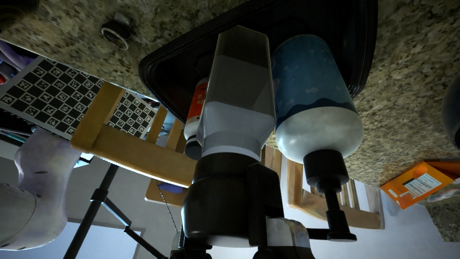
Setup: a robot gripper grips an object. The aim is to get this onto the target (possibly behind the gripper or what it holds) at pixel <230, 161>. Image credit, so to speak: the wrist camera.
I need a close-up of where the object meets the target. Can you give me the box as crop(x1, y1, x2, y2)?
crop(120, 89, 290, 259)
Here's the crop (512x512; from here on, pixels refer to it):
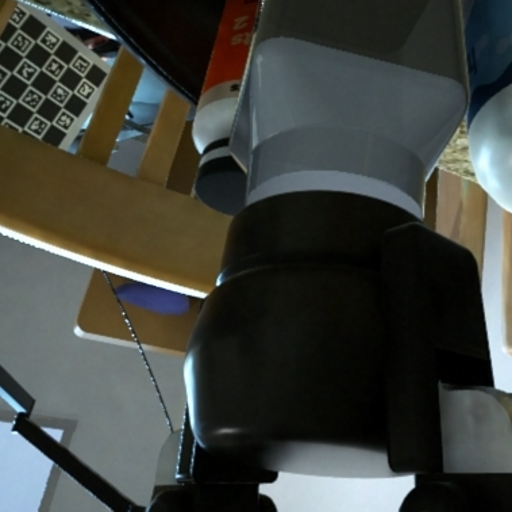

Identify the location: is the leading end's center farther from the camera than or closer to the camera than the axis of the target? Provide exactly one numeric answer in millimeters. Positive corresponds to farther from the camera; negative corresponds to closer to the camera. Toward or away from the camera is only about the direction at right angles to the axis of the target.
-0.1

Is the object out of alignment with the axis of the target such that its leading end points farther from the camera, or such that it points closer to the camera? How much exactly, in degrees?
farther, 4°

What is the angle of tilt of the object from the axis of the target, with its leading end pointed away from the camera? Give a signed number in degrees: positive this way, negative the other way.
4

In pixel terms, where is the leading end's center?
[332, 244]

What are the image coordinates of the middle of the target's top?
[332, 218]

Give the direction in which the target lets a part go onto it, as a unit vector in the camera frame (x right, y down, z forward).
[0.08, -0.81, 0.58]

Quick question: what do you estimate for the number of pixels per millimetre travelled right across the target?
4.3

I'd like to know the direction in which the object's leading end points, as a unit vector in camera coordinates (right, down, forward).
[0.08, -0.77, 0.63]

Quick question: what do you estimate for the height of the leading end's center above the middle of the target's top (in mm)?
6.4 mm

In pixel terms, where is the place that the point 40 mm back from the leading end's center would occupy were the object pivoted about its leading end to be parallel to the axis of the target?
[314, 447]

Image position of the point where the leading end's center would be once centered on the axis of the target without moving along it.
[330, 244]

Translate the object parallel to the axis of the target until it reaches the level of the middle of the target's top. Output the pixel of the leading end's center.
[334, 218]
